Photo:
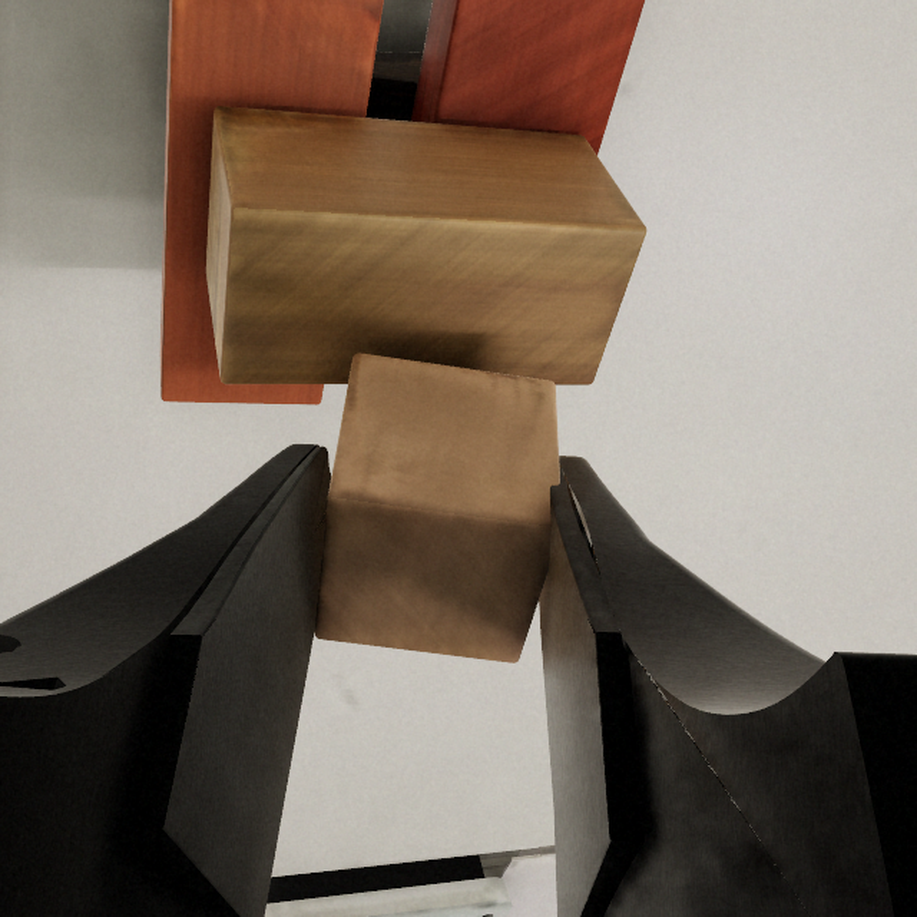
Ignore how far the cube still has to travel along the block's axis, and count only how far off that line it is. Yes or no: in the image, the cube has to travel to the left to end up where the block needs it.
No

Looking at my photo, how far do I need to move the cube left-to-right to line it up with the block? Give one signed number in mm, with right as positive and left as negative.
+5.4 mm

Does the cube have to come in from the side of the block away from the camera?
Yes

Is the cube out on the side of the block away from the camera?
Yes

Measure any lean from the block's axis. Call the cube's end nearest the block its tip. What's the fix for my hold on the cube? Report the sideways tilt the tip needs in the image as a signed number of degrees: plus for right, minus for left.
-15°

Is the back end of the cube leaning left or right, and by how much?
Left, 15°

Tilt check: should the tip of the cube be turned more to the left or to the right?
left

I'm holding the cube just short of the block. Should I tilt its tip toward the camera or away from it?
Toward the camera.

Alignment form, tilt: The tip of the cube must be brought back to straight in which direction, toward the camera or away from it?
The tip must be brought back 5° toward the camera.

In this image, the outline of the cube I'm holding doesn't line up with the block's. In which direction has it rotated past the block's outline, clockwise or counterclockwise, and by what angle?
Counterclockwise, 3°.

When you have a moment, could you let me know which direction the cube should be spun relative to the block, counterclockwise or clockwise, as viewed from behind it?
Clockwise

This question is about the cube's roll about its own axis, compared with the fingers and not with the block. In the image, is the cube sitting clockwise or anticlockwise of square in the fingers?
clockwise

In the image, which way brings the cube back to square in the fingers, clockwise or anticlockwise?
anticlockwise

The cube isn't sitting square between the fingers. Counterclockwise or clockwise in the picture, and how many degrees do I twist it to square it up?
Counterclockwise, 8°
